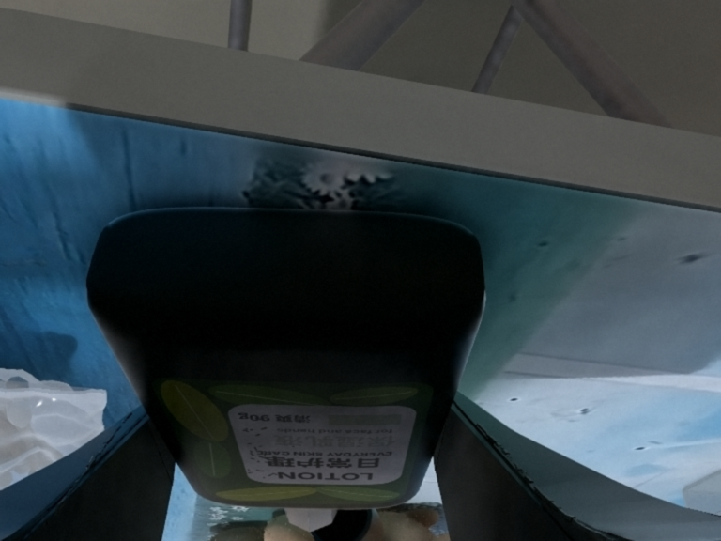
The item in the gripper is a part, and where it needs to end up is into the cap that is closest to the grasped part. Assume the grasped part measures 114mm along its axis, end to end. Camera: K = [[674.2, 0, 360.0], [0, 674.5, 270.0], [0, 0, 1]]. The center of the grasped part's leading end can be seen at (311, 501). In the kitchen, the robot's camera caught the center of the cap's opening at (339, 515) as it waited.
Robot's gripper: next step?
Tilt the part's tail end 12° left, pivoting on its leading end. Move the part 0.24 cm right and 0.28 cm up in the image. Then guide it straight in.
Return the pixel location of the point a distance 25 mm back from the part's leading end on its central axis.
(308, 471)
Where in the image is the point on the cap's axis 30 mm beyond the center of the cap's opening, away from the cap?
(317, 488)
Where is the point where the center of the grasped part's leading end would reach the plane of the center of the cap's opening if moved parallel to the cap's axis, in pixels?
(331, 524)
